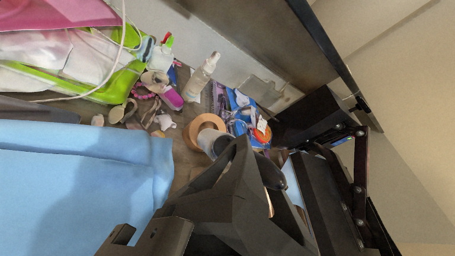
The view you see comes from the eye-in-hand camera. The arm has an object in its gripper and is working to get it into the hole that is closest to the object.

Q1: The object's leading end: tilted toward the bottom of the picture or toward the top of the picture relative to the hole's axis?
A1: Up

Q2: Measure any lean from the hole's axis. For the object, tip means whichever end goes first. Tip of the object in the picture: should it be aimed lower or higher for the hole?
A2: lower

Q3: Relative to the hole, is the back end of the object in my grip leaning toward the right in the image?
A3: Yes

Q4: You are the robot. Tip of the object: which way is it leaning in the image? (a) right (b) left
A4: b

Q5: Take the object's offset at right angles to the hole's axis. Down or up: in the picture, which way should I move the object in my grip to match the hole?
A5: up

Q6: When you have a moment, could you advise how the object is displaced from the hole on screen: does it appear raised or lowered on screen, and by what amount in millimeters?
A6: Lowered, 13 mm

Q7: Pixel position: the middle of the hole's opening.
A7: x=208, y=131

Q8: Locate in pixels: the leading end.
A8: x=208, y=138

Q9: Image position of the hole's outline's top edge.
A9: x=208, y=121

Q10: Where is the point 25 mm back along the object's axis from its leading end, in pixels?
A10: x=211, y=141

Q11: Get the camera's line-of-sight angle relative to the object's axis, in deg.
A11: 16

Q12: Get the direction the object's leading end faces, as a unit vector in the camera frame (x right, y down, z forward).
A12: [-0.35, -0.09, 0.93]

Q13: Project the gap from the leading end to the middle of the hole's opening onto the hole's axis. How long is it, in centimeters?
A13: Hard to tell when looking along the axis: probably 0 to 3 cm. A side view would settle it.

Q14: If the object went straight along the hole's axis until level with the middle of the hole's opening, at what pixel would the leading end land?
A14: x=207, y=138

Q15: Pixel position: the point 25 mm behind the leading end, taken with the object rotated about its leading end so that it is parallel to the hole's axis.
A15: x=210, y=140

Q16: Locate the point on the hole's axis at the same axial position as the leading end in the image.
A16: x=209, y=132
